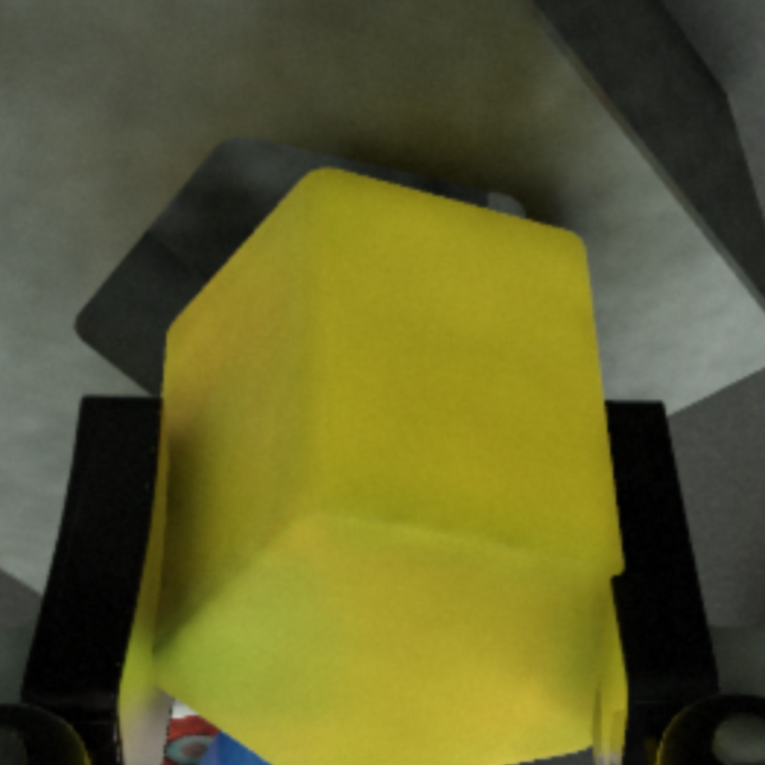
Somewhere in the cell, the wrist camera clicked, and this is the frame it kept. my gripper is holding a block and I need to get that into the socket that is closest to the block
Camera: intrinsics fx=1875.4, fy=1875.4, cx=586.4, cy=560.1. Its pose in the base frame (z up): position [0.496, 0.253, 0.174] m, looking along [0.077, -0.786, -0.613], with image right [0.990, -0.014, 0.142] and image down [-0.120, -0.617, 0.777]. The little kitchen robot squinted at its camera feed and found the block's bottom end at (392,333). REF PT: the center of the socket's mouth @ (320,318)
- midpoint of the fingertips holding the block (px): (378,479)
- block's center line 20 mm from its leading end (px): (396,490)
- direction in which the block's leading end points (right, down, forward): [-0.08, -0.77, 0.63]
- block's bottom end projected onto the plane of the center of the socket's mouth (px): (391,316)
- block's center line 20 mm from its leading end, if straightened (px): (410,491)

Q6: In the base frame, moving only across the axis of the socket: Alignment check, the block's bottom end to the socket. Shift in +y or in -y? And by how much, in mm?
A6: +y, 0.8 mm

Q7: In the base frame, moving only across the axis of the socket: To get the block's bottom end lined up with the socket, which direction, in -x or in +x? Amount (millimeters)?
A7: -x, 6.7 mm

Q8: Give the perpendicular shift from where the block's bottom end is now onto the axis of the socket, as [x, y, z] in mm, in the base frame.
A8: [-6.7, 0.8, 0.0]

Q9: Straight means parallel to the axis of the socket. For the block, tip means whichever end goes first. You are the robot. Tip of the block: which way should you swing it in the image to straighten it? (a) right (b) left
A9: b

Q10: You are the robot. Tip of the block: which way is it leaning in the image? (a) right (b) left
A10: a

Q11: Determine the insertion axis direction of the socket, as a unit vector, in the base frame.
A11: [0.00, 0.00, -1.00]

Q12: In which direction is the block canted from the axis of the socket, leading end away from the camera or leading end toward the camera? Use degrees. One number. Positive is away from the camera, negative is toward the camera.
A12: 1
